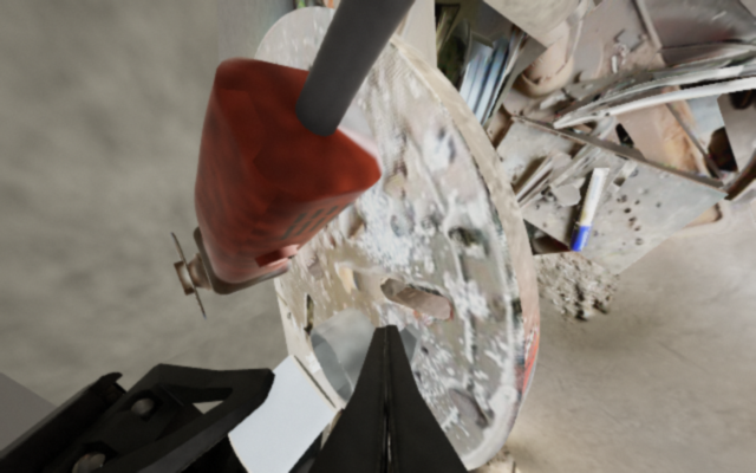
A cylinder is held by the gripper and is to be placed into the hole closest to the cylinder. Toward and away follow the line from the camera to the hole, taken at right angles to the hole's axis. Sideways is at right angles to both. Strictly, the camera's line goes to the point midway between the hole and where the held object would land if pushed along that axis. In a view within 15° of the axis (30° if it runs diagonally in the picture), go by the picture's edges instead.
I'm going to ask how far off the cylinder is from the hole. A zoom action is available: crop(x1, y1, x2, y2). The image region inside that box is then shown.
crop(190, 273, 390, 473)
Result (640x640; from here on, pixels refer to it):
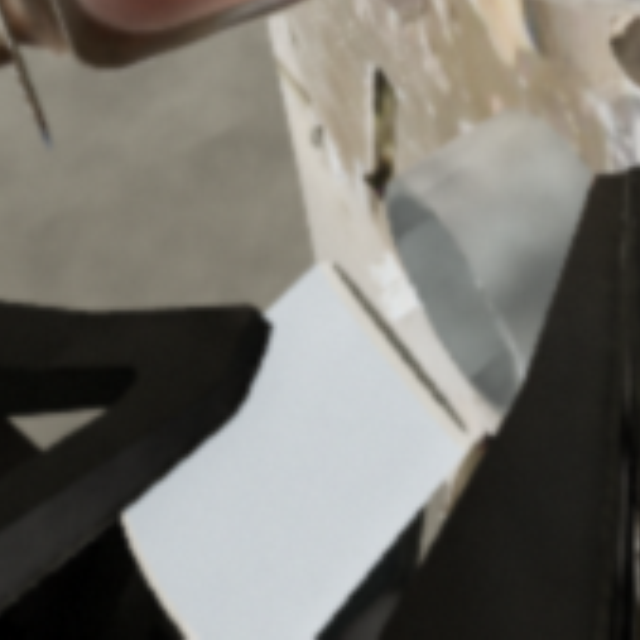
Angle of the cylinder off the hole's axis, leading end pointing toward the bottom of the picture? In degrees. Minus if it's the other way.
-10
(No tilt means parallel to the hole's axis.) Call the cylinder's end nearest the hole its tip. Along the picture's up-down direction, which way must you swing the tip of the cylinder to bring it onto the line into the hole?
Downward
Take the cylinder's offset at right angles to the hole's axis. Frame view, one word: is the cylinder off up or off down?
down
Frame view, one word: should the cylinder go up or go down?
up
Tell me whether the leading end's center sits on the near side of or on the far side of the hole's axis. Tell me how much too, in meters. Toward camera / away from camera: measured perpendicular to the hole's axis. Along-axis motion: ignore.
Unclear from this view: somewhere between 0.0010 m to the far side and 0.0110 m to the far side. I'd look again from closer, or from another side.
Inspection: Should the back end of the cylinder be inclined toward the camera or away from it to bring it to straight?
The back end should be inclined 11° toward the camera.
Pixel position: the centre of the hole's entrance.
(447, 297)
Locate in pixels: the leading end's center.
(398, 343)
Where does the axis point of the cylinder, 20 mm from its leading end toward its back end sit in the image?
(281, 469)
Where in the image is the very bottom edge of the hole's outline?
(508, 409)
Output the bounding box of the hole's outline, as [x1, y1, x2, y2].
[390, 192, 515, 408]
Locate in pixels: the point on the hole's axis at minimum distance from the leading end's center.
(400, 333)
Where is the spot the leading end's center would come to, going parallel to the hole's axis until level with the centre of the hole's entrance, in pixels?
(445, 308)
